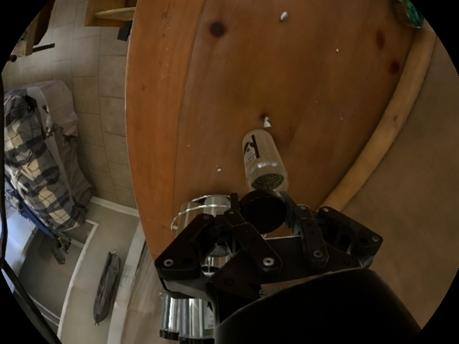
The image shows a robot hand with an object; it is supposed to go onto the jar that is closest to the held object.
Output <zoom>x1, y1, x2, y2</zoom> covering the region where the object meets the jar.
<zoom>210, 150, 310, 250</zoom>
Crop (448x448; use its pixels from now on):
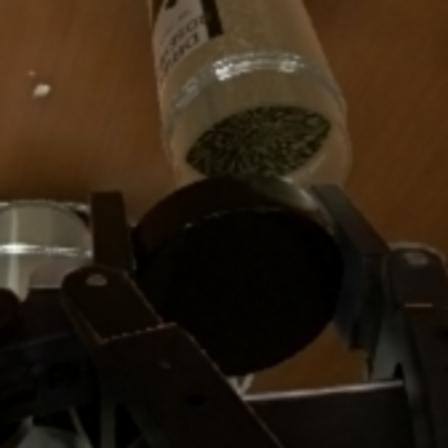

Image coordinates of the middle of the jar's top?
x=265, y=170

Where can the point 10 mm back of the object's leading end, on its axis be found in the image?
x=236, y=294

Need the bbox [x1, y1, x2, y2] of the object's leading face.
[120, 171, 329, 341]

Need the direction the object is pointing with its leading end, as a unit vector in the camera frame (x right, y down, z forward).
[-0.05, -0.44, 0.90]

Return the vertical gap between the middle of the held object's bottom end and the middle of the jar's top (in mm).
18

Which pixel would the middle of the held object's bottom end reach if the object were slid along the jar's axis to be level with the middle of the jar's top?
x=217, y=200

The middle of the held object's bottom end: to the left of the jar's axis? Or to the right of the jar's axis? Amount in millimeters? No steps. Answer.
12 mm left

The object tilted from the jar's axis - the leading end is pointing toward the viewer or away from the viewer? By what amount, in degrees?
12 deg away

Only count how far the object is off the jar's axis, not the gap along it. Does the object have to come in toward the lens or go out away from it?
in
